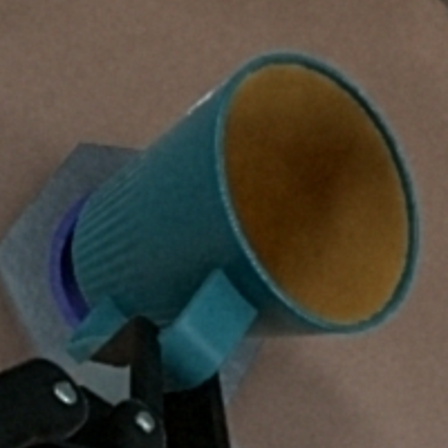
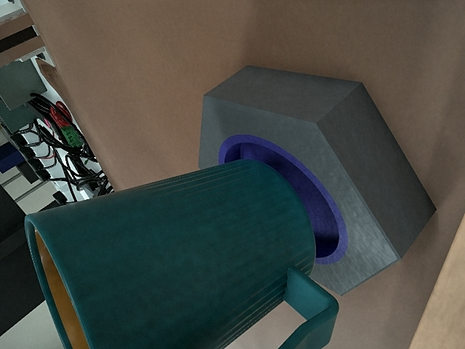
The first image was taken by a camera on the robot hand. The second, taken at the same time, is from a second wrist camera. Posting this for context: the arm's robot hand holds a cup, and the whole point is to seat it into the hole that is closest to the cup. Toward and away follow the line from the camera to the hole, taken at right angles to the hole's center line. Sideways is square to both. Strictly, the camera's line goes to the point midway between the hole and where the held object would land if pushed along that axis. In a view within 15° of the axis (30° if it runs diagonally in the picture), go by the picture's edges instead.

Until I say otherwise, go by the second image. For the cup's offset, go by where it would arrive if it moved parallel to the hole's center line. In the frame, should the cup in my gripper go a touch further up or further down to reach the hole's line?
up

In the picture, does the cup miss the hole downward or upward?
It misses downward in the picture.

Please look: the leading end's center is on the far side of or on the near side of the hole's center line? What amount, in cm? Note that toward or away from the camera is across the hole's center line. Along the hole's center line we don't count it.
0.05 cm to the near side

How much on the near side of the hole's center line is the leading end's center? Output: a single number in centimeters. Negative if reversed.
0.05

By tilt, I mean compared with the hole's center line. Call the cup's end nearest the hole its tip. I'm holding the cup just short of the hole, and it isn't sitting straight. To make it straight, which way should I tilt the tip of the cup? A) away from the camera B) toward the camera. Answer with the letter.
B

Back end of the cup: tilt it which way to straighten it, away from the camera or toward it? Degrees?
Away from the camera, 13°

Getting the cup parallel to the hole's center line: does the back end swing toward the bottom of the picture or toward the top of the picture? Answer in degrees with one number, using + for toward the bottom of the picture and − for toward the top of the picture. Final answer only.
15

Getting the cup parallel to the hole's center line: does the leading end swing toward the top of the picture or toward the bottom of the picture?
Up
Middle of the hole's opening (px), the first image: (149, 268)
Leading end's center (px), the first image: (150, 259)
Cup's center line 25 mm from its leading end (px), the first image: (186, 244)
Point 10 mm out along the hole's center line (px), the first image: (155, 259)
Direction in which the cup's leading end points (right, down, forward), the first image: [-0.53, 0.16, 0.83]
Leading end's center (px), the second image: (263, 224)
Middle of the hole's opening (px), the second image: (276, 202)
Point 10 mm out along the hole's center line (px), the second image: (263, 215)
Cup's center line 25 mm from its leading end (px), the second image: (224, 243)
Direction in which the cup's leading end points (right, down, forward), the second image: [0.77, -0.28, 0.56]
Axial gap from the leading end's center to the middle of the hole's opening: 1.39 cm
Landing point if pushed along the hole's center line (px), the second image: (280, 207)
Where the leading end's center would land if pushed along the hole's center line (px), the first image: (143, 271)

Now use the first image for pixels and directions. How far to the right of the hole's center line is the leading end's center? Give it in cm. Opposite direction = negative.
-0.28

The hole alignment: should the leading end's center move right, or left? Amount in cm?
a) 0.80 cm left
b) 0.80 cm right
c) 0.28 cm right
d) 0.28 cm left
c

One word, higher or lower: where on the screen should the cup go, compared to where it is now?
higher

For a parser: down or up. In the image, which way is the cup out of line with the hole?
down
